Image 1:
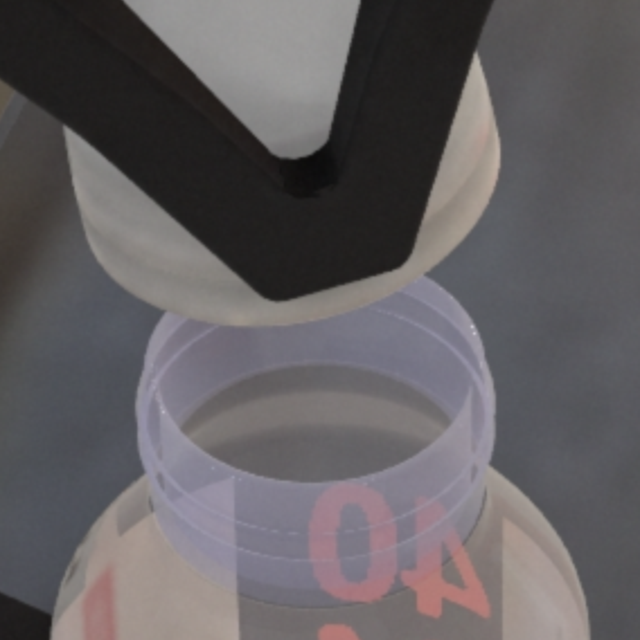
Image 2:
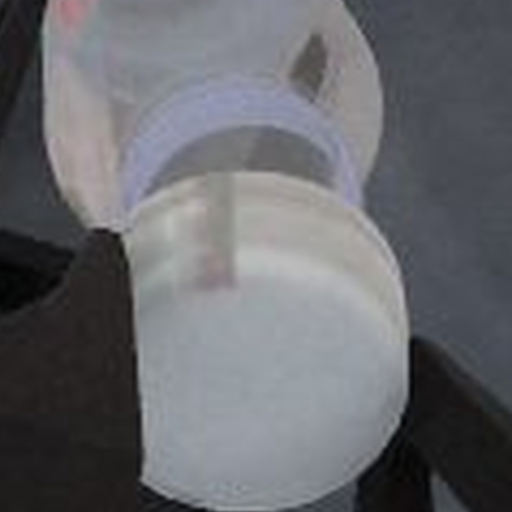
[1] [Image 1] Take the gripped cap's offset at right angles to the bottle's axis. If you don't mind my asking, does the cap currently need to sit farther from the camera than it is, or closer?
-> closer

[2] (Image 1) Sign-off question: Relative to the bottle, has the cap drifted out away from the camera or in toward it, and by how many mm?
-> Out away from the camera, 2.8 mm

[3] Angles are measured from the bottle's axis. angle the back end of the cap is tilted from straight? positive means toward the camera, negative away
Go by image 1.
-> -2°

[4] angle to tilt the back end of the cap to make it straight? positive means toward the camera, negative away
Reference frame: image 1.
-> +2°

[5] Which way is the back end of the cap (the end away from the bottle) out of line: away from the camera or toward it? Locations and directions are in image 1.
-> Away from the camera

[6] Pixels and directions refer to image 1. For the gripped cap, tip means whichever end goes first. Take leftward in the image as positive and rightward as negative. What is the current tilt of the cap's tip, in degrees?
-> -9°

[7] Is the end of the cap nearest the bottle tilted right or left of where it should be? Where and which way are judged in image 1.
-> right

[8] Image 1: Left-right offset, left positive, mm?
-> 1.7 mm

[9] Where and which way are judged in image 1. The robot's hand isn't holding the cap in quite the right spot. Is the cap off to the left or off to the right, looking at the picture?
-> It's off to the left.
